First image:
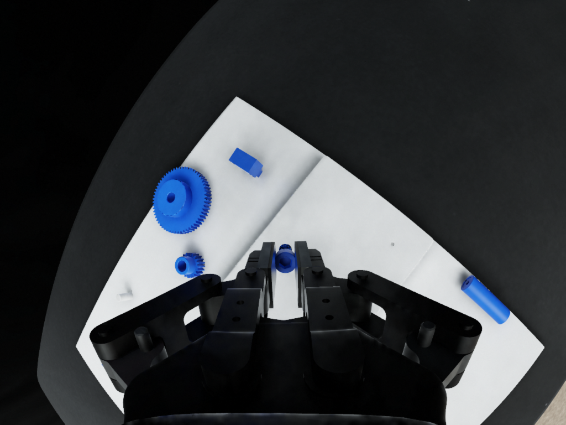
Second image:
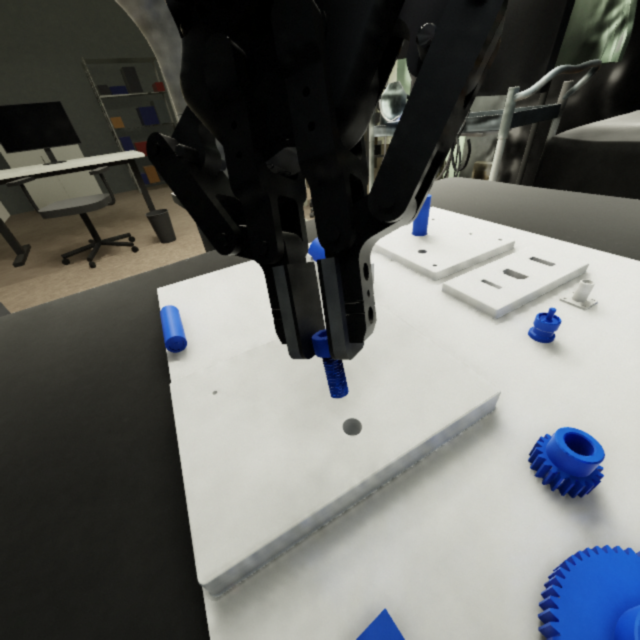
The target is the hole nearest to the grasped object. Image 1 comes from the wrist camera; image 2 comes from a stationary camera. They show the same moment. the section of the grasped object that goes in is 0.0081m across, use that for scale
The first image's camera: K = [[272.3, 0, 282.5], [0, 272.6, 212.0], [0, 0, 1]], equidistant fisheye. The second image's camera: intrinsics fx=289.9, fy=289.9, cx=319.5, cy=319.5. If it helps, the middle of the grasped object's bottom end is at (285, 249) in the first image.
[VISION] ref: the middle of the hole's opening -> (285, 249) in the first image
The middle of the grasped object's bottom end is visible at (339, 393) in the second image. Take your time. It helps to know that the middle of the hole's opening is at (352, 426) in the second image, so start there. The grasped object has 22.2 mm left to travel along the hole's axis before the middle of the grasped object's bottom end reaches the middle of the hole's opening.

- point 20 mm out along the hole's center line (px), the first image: (278, 249)
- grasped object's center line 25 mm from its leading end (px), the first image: (285, 261)
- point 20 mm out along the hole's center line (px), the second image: (350, 399)
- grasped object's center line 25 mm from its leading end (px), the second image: (327, 340)
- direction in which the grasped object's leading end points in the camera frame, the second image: [0.21, 0.94, 0.28]
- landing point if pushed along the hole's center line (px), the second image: (342, 424)
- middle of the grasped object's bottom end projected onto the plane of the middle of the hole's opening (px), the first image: (292, 249)

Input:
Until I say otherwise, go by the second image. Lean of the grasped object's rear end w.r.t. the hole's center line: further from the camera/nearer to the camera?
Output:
further

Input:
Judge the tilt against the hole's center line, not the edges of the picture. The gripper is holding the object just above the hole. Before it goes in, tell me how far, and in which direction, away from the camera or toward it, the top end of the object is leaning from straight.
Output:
20 degrees, away from the camera

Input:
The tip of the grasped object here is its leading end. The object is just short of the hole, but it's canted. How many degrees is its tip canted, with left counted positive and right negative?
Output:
-7°

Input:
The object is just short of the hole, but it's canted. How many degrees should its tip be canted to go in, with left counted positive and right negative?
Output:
+7°

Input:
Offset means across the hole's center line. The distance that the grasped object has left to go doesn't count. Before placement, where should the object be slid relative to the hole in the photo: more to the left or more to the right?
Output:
It should be slid more to the right.

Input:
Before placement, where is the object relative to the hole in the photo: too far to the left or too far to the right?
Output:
It's too far to the left.

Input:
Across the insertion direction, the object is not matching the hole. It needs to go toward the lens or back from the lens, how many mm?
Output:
Toward the lens, 2 mm.

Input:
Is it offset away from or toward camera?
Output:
Away

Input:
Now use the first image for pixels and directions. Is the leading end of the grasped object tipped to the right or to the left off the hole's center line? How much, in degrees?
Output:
left, 14°

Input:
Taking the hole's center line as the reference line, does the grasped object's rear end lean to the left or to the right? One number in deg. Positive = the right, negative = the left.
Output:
+14
